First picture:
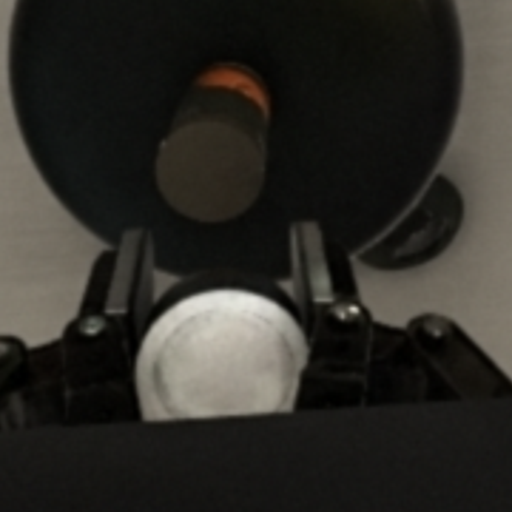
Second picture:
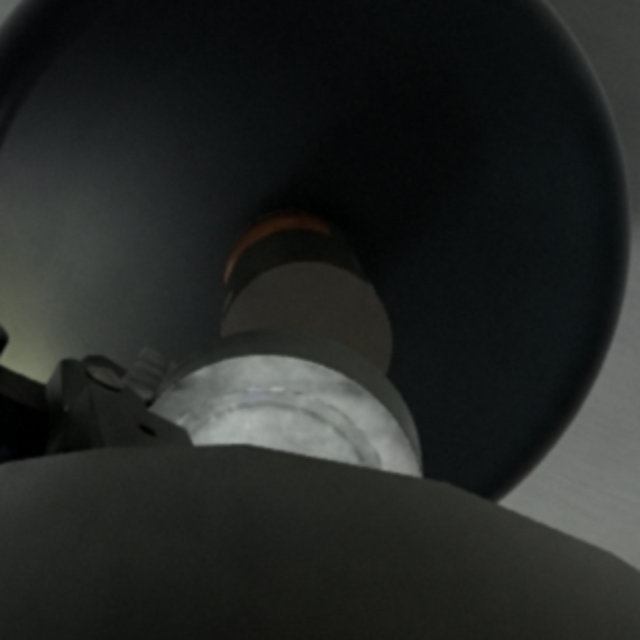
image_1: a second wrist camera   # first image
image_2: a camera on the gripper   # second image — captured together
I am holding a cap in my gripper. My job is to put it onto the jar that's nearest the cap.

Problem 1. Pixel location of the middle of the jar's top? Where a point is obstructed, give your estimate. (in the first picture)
(209, 172)

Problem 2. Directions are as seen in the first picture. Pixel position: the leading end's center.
(224, 344)

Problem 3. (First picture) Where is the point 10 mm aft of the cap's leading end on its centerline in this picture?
(224, 367)

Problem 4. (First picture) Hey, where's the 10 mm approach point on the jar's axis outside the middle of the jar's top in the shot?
(207, 183)

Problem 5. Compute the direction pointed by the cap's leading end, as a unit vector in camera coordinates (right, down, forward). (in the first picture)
[-0.09, -0.21, 0.97]

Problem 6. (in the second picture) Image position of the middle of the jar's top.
(305, 346)

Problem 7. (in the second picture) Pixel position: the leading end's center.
(277, 463)

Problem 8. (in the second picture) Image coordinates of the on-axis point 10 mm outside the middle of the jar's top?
(307, 358)

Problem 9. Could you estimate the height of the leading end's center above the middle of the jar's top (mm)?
100.6

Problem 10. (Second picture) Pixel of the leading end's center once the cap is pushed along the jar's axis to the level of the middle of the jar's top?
(268, 303)

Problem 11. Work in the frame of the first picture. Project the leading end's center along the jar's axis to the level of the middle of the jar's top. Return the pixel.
(244, 183)

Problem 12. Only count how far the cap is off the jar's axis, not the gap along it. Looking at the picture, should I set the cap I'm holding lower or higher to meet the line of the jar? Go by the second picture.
lower

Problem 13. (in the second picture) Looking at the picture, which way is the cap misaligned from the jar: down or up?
Up

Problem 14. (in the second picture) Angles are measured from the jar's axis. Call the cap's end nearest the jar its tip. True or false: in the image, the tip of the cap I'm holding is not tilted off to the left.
True

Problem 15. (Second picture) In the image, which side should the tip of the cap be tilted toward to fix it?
Left

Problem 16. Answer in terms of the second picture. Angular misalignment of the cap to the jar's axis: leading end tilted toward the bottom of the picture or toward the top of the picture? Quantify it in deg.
2° up

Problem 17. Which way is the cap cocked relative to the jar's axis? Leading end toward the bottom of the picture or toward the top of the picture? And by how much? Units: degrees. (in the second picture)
2° up

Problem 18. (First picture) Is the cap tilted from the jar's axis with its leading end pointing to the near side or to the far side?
Far side

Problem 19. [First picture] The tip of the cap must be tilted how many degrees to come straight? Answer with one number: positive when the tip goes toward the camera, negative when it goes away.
+6°
